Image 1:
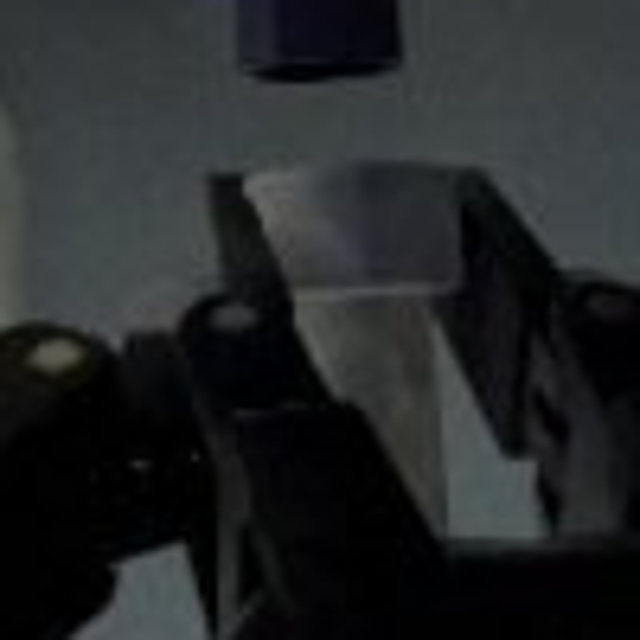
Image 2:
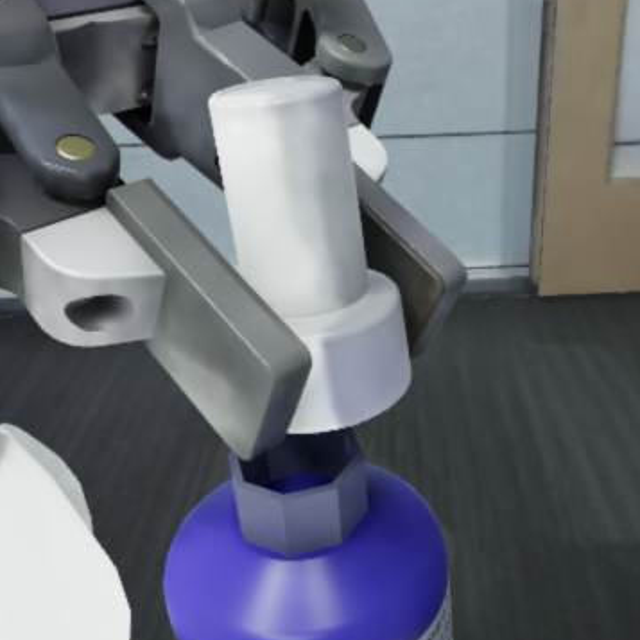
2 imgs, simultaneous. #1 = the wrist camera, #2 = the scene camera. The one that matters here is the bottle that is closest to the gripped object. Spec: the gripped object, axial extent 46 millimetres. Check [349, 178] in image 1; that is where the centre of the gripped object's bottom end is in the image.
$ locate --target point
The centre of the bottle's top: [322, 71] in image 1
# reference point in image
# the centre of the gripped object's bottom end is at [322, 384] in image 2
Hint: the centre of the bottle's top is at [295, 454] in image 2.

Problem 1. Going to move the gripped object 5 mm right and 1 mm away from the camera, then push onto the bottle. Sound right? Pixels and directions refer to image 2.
No. That move goes the wrong way. Tilt the gripped object's back end 3° right and 4° towards the camera, pivoting on its leading end. Move the gripped object 5 mm left and 1 mm away from the camera. Then guide it straight on.
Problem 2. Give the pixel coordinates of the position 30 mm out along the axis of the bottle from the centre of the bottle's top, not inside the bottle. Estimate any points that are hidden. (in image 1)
[337, 300]
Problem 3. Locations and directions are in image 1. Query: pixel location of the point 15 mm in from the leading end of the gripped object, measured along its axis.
[358, 291]
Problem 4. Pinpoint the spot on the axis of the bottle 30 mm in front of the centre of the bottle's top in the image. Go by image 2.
[278, 295]
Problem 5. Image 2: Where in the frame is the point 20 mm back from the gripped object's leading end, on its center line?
[303, 267]
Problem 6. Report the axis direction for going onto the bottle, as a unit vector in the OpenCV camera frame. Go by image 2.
[0.03, 0.88, 0.48]
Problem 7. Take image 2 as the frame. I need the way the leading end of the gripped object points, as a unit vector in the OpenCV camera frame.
[0.10, 0.90, 0.43]
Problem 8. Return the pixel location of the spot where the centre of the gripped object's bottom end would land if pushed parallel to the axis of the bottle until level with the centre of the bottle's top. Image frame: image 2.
[328, 454]
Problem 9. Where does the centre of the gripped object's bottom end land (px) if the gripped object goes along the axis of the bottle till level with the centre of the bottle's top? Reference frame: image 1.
[342, 75]
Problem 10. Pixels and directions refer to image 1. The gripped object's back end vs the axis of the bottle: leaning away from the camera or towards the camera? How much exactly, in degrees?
5° towards
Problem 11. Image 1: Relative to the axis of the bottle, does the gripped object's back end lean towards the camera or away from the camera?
towards
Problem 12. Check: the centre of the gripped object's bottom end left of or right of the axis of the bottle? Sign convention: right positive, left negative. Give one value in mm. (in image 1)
+3
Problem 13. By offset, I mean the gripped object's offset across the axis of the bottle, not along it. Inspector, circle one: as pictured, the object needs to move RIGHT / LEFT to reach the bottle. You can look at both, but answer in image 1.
Left
